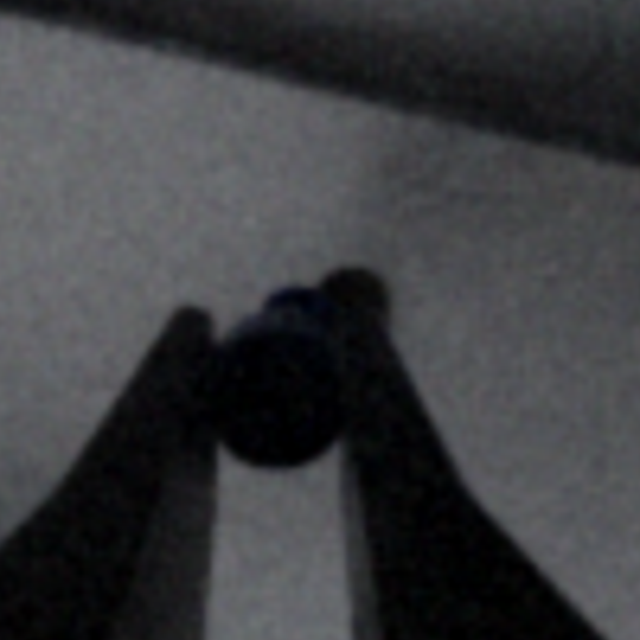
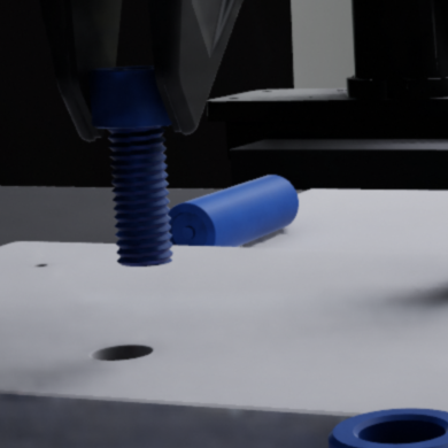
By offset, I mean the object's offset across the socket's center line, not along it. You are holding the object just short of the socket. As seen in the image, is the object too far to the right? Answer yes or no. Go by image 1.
No
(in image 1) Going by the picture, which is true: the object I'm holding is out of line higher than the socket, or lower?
higher
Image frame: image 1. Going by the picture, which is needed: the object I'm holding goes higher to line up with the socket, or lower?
lower
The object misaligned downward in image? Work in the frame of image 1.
No
